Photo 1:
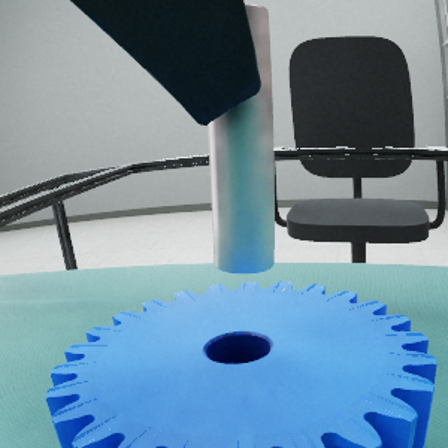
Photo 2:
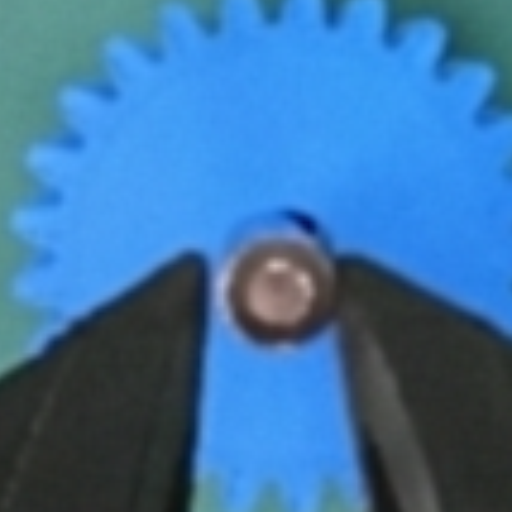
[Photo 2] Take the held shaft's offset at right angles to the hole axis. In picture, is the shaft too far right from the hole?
No
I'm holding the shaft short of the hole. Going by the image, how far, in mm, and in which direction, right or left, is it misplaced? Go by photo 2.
3.2 mm, left
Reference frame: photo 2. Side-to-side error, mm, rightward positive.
-3.2 mm
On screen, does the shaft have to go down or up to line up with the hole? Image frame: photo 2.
Down
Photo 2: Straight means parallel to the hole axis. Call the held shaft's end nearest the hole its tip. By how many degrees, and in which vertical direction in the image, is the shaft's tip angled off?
5° down
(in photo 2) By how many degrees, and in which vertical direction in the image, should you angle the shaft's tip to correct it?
5° up
